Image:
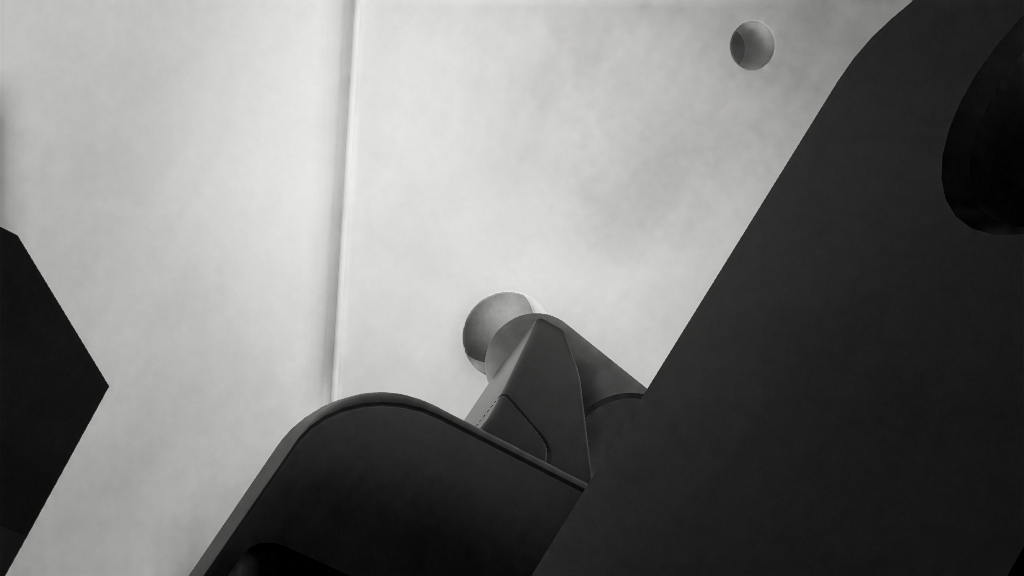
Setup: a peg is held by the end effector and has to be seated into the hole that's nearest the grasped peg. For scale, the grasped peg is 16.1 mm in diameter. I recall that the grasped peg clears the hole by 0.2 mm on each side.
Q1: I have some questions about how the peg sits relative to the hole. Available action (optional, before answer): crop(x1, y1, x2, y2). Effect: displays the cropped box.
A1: crop(410, 180, 720, 490)
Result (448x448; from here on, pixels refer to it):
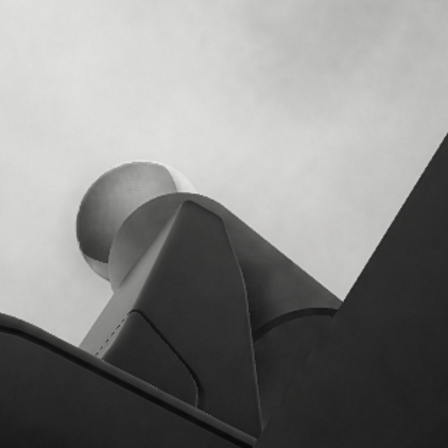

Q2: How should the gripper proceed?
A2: Move the peg 2 mm to the right and 2 mm toward the bottom of the picture. Then push it straight in.

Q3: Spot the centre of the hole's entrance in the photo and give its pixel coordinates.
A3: (140, 224)

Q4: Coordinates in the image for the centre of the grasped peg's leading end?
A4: (178, 262)

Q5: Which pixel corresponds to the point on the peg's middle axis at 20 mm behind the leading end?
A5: (223, 310)

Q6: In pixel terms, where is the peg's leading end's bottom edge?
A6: (178, 332)

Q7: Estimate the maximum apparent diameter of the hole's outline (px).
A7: 127

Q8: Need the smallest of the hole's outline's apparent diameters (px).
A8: 121

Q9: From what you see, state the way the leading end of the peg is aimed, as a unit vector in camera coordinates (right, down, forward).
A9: [-0.21, -0.17, 0.96]

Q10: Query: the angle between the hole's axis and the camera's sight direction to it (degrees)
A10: 16

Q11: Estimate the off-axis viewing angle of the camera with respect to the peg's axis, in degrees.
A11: 19

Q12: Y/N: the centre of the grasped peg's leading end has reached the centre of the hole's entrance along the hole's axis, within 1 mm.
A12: no

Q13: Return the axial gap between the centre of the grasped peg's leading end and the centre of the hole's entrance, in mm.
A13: 33

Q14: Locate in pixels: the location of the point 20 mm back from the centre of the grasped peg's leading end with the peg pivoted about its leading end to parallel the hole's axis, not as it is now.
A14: (224, 306)

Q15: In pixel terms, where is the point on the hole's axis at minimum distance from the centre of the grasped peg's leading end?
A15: (199, 282)

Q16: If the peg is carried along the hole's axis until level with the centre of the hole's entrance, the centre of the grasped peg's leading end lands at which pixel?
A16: (121, 207)
